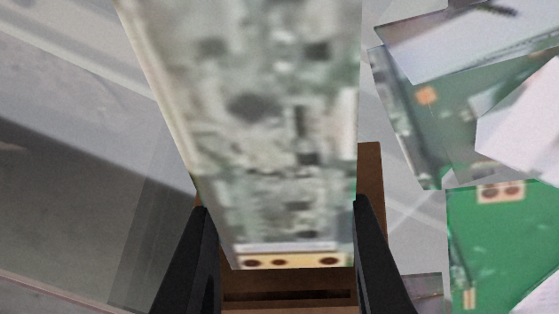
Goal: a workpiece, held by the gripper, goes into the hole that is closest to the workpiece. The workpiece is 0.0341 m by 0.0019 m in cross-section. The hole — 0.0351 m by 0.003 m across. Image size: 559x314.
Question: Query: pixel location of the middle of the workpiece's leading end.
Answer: (292, 265)
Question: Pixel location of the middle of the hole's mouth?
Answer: (286, 295)
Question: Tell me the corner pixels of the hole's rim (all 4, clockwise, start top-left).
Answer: (224, 293), (350, 288), (350, 297), (222, 302)
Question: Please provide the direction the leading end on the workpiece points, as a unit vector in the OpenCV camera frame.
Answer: [0.08, 0.47, 0.88]
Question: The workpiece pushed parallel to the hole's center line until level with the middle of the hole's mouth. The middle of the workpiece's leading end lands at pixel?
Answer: (293, 270)
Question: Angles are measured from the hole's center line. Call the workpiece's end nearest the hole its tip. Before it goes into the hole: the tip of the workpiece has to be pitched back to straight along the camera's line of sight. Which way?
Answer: Toward the lens
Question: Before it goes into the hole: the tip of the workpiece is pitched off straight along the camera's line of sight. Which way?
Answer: Away from the lens
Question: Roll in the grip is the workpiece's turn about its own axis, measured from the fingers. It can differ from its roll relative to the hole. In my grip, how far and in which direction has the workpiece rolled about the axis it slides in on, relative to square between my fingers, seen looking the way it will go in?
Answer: 1.9° clockwise
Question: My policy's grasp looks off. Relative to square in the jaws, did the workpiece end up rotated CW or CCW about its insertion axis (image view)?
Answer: CW
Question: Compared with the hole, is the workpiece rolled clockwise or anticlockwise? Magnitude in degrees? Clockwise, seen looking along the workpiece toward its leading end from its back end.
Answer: 1.0° anticlockwise
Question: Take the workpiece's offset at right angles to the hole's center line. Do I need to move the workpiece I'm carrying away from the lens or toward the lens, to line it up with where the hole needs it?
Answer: I need to move it toward the lens.
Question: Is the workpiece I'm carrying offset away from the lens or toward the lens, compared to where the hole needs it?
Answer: It's offset away from the lens.
